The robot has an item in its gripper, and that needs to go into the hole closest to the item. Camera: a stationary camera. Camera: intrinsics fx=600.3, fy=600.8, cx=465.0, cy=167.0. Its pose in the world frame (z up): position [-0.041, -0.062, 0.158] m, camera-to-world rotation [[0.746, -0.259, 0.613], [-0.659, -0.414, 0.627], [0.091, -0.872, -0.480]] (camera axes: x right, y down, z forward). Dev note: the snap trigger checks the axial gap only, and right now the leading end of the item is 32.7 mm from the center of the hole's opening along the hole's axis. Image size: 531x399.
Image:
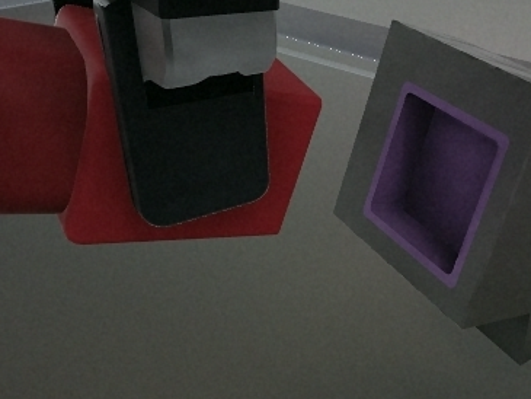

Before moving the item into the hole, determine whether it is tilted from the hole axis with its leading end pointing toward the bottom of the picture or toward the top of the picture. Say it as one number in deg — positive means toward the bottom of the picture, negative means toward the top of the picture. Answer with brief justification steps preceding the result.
Leading end at (267, 135)
30 mm back along its center line: (113, 123)
If it were straight, that would be at (114, 122)
The difference has a component of 0.3 px toward the bottom of the picture
At about 5.56 px/mm, that's 0.3 / 5.56 = 0.1 mm
Its tail end leans asin(0.1 / 30) = 0° that way
So: 0
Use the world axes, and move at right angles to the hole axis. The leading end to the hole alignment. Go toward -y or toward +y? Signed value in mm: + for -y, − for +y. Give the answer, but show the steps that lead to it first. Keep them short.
Move toward the bottom of the picture ≈ 8.1 mm, along [-0.30, -0.37, -0.88]
Move away from the viewer ≈ -16.6 mm, along [-0.12, 0.93, -0.35]
y: 8.1 × -0.37 + -16.6 × 0.93 = -18.4 mm
So: 18.4
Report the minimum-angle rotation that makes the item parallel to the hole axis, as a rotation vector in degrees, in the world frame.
[0, 0, 1]
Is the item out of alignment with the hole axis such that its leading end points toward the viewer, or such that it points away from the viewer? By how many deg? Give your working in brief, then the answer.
Leading end at (267, 135)
30 mm back along its center line: (113, 123)
If it were straight, that would be at (114, 122)
The difference has a component of 0.8 px away from the viewer
At about 1.87 px/mm, that's 0.8 / 1.87 = 0.4 mm
Its tail end leans asin(0.4 / 30) = 1° that way, so its leading end points toward the viewer
So: toward, 1°
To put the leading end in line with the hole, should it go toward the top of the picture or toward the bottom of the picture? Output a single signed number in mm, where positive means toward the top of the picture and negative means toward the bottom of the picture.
-8.1
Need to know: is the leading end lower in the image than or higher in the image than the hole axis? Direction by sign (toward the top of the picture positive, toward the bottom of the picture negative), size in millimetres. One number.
8.1
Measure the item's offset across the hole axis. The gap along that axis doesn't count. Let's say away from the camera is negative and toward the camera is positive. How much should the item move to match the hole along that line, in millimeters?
+16.6 mm
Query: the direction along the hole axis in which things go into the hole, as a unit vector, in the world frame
[0.95, 0.00, -0.32]
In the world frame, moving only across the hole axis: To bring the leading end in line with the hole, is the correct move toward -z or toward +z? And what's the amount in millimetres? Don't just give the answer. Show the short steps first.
Move toward the bottom of the picture ≈ 8.1 mm, along [-0.30, -0.37, -0.88]
Move away from the viewer ≈ -16.6 mm, along [-0.12, 0.93, -0.35]
z: 8.1 × -0.88 + -16.6 × -0.35 = -1.3 mm
So: -z, 1.3 mm
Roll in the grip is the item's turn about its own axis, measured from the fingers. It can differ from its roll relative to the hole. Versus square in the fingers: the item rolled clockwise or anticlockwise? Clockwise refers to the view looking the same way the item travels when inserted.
clockwise
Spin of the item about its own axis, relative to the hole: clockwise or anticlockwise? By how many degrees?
clockwise, 5°
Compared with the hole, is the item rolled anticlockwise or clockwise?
clockwise
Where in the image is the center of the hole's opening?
(427, 179)
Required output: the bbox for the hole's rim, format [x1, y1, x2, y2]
[369, 90, 500, 277]
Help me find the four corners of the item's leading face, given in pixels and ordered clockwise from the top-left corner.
(257, 39), (325, 100), (278, 237), (222, 162)
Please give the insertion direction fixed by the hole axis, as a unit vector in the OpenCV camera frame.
[0.68, 0.04, 0.74]
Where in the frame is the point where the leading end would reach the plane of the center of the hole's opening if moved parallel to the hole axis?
(384, 144)
